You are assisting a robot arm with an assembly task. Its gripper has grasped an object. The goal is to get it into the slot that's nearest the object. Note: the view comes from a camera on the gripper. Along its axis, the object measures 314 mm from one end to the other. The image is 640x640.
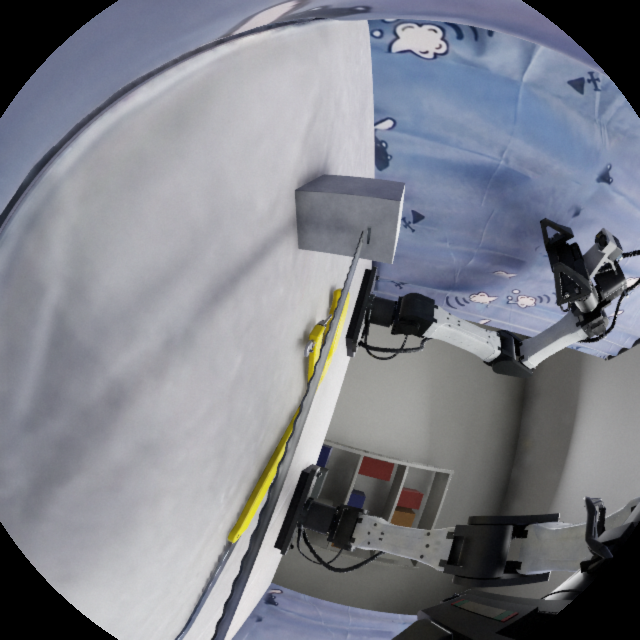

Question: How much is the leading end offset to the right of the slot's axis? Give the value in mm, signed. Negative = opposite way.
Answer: -3
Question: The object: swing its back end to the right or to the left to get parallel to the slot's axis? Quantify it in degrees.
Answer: 4° left
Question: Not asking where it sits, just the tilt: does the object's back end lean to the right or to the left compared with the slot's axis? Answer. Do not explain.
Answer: right
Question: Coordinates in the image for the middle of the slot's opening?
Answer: (368, 235)
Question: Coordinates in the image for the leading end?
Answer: (363, 235)
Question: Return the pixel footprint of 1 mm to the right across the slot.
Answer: 1.6
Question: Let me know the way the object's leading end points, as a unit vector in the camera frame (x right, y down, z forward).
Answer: [0.27, -0.66, 0.70]
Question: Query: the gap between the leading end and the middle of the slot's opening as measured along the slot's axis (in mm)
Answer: 2
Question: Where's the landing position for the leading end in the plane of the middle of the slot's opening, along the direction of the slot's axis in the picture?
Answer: (364, 234)
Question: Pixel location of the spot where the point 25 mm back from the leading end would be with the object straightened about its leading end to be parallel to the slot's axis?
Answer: (354, 252)
